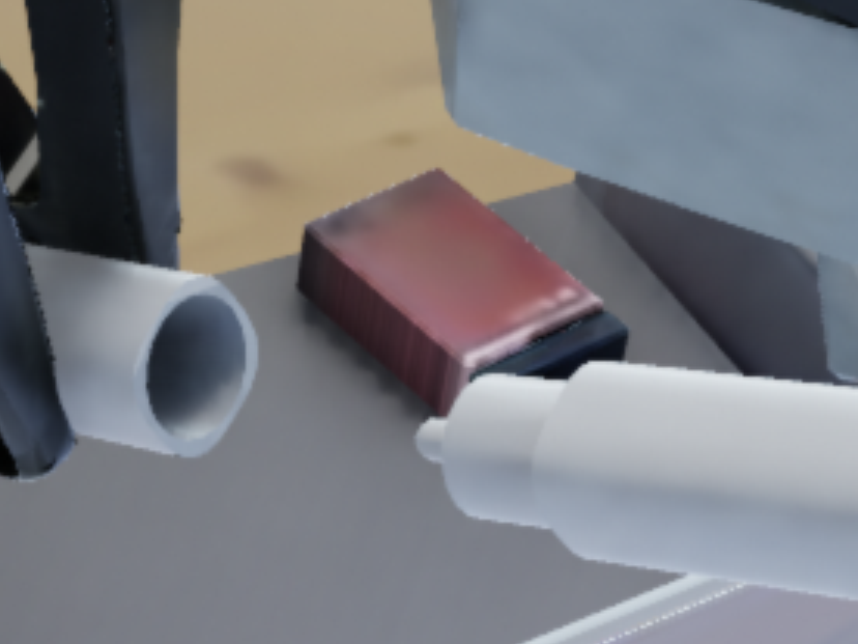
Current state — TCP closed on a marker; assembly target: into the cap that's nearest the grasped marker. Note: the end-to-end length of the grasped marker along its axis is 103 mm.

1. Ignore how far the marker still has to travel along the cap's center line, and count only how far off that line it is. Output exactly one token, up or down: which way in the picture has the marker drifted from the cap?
down
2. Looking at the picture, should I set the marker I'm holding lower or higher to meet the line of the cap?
higher
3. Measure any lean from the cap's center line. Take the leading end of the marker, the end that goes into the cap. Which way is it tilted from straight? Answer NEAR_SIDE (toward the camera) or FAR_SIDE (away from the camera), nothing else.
FAR_SIDE
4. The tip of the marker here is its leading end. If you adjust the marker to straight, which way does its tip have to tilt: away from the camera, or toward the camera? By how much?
Toward the camera, 2.0 degrees
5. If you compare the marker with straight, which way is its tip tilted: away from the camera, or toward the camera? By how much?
Away from the camera, 2.0 degrees
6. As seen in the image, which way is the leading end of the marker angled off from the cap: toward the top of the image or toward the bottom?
bottom
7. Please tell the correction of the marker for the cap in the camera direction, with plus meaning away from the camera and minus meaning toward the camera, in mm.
-2.7 mm
